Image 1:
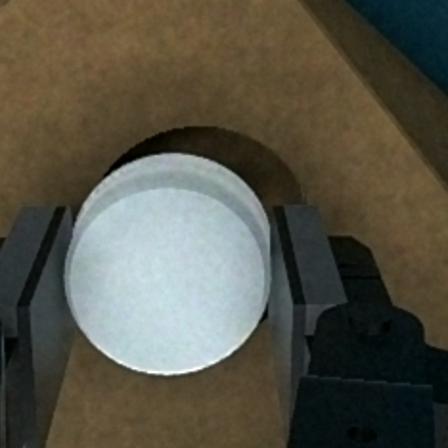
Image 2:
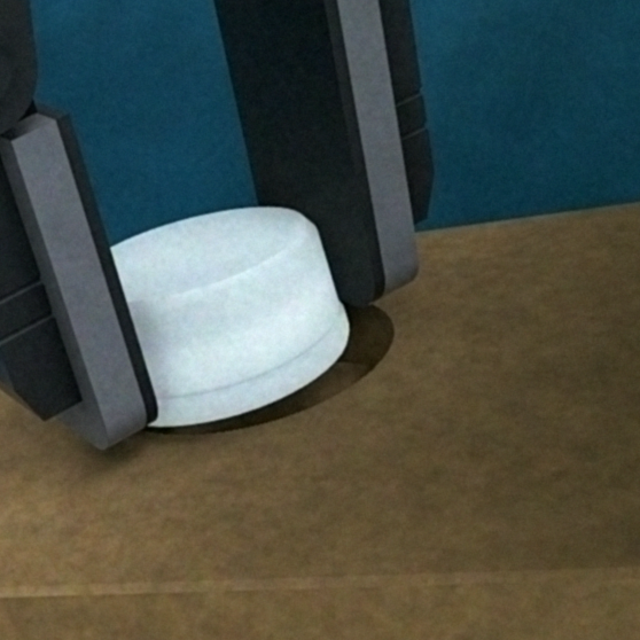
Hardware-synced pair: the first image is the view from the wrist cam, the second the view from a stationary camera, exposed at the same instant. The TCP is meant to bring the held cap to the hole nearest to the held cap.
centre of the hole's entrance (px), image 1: (199, 236)
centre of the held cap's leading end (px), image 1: (173, 248)
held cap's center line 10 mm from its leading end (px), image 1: (171, 268)
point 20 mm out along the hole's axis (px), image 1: (201, 278)
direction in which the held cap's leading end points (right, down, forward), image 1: [-0.04, -0.25, 0.97]
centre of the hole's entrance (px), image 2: (249, 361)
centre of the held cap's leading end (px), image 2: (225, 366)
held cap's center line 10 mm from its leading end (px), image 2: (202, 291)
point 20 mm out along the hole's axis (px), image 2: (207, 209)
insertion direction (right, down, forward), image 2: [0.28, 0.84, 0.47]
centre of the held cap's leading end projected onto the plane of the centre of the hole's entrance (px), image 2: (228, 377)
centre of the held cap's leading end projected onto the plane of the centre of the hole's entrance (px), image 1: (173, 245)
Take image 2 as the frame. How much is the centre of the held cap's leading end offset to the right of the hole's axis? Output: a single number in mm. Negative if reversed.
-3
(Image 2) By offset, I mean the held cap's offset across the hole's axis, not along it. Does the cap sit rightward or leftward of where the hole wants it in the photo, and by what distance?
Leftward, 3 mm
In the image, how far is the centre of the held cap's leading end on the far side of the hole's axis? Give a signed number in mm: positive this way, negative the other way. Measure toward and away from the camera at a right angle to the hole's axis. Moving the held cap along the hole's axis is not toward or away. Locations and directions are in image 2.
-3
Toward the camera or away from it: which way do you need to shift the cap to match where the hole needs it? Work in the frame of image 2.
Away
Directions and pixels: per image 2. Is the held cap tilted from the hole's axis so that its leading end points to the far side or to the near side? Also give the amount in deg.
0.0 deg
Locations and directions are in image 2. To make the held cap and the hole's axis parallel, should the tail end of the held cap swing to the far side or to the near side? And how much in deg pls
0.0 deg
